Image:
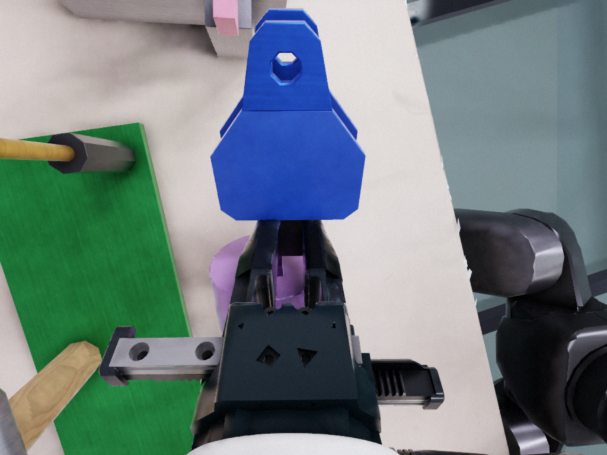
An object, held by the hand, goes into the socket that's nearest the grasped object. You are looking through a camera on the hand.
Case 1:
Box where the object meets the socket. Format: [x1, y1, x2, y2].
[140, 70, 410, 340]
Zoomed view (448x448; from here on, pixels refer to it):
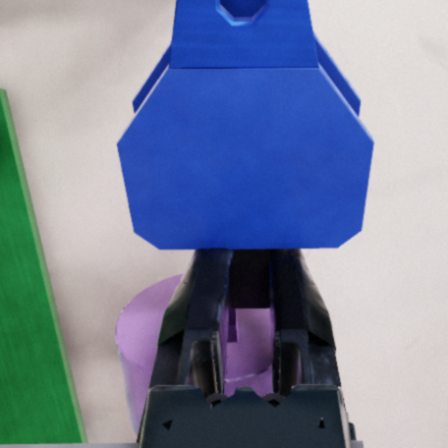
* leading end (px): (250, 281)
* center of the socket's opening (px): (212, 317)
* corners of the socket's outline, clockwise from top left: (189, 295), (234, 292), (239, 341), (187, 345)
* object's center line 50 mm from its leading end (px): (247, 139)
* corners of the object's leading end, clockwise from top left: (232, 257), (268, 256), (270, 309), (230, 309)
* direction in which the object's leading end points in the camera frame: [-0.01, 0.75, 0.66]
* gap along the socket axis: 12.8 mm
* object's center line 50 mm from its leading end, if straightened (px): (247, 125)
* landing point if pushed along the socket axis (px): (251, 314)
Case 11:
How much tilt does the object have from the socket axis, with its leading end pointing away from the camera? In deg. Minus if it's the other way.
+11
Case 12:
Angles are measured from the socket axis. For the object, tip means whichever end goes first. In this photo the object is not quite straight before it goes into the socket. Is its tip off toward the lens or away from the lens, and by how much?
Away from the lens, 11°
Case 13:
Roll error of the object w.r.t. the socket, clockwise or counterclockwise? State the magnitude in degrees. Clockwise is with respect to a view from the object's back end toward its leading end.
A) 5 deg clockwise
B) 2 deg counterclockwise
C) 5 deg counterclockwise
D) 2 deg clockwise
A
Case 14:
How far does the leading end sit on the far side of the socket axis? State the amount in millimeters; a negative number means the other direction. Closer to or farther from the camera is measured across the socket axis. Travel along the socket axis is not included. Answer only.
+0.2
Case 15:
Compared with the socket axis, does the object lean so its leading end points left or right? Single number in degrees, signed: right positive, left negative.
+1
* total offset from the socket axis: 12.5 mm
